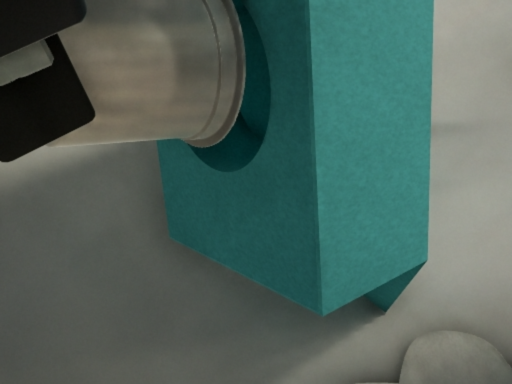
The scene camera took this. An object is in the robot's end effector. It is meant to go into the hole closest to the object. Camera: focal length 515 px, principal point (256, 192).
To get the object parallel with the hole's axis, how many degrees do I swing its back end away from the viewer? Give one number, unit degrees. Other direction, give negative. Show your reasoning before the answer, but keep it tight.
If it were straight, the object would be seen about 59° from end-on
It's seen about 58° from end-on
Its back end leans 59 - 58 = 1° toward the viewer, so its leading end points away from the viewer
Answer: +1
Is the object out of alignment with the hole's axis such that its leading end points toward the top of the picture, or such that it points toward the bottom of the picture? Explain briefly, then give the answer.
Leading end at (192, 59)
30 mm back along its center line: (90, 65)
If it were straight, that would be at (90, 70)
The difference has a component of 4.6 px toward the top of the picture
At about 4.13 px/mm, that's 4.6 / 4.13 = 1.1 mm
Its back end leans asin(1.1 / 30) = 2° that way, so its leading end points toward the bottom of the picture
Answer: Down
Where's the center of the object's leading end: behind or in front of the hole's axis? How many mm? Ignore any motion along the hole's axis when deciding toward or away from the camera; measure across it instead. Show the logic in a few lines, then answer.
Leading end at (192, 59), hole at (210, 81)
Gap along the axis ≈ 4.1 mm
Pushed straight in, it lands at (204, 58)
Its miss has a component of 3.6 px away from the viewer
Scale that way ≈ 1.88 px/mm
Offset = 3.6 / 1.88 = 1.9 mm
Answer: 1.9 mm behind
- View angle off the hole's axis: 57 degrees
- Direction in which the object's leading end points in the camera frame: [0.78, -0.21, 0.59]
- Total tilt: 2 degrees
